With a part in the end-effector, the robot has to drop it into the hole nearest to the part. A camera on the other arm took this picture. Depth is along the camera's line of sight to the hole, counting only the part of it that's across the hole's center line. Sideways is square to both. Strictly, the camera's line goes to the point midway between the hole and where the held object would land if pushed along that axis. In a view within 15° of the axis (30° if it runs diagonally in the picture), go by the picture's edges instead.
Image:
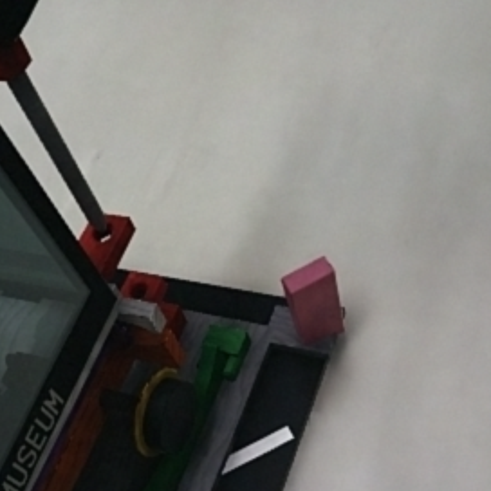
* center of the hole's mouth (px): x=101, y=232
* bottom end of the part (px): x=103, y=229
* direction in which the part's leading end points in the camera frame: [0.22, 0.47, 0.86]
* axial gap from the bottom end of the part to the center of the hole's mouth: 2.9 mm
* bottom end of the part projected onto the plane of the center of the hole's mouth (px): x=105, y=233
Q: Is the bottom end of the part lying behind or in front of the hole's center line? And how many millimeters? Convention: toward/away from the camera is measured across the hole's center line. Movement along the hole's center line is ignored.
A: 2.2 mm in front
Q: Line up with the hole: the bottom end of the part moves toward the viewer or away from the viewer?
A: away
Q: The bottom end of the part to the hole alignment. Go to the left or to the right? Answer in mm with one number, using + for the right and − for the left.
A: -1.1
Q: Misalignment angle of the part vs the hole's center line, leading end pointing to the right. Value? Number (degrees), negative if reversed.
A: -1
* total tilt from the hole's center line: 1°
